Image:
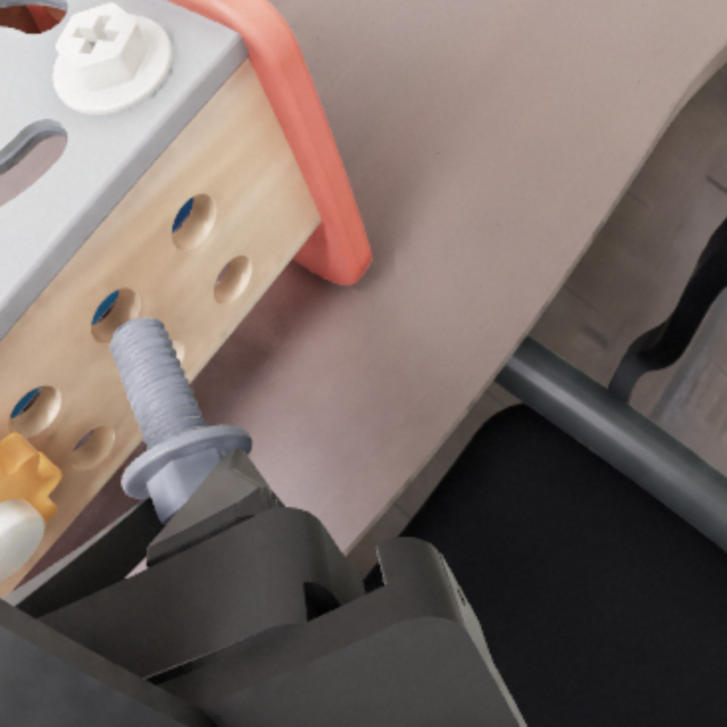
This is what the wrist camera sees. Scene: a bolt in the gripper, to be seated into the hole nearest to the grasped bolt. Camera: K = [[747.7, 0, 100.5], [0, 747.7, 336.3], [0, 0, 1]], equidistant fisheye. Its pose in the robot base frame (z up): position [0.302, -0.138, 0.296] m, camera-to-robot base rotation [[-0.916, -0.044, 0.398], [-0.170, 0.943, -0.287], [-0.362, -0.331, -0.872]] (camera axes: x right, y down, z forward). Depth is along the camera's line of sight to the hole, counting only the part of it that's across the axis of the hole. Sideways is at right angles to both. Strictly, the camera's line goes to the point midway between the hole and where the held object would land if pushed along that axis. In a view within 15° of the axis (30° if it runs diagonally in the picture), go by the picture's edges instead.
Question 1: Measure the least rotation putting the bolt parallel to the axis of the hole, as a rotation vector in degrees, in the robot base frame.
[5, 0, 26]

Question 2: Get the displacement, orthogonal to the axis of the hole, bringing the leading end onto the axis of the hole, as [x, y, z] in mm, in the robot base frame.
[-0.6, 0.3, -4.1]

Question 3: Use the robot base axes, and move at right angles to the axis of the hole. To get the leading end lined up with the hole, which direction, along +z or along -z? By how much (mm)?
-z, 4.1 mm

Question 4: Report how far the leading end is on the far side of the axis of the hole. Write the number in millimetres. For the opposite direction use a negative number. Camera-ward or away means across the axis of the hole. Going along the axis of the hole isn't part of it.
-4.2

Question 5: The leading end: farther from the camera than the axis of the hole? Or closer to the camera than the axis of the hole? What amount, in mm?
closer, 4.2 mm

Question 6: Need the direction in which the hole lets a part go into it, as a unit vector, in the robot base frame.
[0.83, -0.54, -0.16]

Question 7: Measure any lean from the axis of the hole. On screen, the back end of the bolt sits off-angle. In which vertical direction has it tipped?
Down

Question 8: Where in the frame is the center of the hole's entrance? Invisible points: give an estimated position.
(115, 316)

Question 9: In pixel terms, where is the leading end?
(136, 330)

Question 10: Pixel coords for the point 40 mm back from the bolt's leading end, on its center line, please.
(188, 463)

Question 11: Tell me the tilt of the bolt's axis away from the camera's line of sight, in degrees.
58.8°

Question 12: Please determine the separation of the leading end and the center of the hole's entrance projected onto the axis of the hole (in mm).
11.7 mm

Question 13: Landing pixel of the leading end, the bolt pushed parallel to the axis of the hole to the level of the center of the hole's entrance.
(108, 309)

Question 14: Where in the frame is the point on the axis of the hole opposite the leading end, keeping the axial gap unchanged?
(143, 336)

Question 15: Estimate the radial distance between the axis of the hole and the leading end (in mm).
4.2 mm
